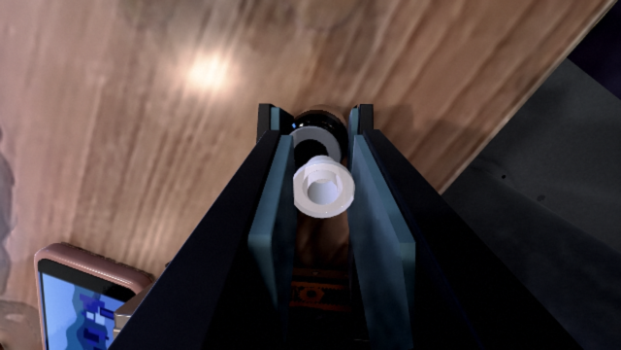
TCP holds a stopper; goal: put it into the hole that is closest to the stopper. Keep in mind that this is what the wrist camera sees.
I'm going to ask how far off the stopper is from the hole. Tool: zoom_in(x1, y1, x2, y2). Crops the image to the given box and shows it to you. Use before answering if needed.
zoom_in(280, 130, 390, 240)
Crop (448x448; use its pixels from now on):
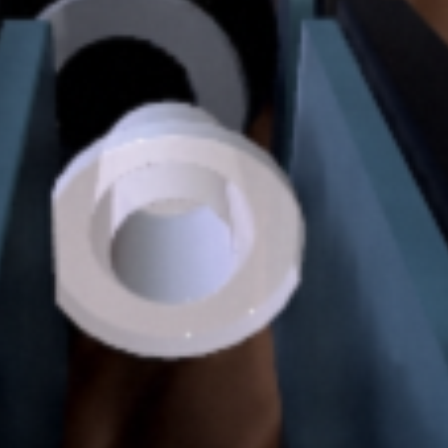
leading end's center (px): (167, 161)
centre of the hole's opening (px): (123, 110)
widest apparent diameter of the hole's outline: 144 px
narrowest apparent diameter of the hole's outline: 133 px
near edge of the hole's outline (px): (143, 43)
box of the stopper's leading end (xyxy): [99, 100, 235, 219]
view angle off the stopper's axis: 29°
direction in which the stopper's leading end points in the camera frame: [0.01, -0.49, 0.87]
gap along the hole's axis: 0.3 cm
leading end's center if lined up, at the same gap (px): (118, 122)
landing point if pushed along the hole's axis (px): (170, 149)

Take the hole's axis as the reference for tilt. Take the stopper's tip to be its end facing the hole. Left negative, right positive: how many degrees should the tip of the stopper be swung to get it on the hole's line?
8°

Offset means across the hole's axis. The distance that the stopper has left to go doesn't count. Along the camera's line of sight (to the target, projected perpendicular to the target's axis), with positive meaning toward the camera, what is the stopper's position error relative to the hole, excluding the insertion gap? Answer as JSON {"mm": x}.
{"mm": -2}

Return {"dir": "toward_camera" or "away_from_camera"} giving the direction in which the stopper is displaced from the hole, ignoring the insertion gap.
{"dir": "away_from_camera"}

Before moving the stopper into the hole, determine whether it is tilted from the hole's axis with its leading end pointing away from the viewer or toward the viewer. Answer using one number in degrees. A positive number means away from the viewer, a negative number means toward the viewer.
-7

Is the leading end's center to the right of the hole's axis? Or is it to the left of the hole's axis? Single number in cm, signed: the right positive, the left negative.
+0.4

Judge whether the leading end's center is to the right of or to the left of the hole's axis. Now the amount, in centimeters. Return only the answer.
right, 0.4 cm
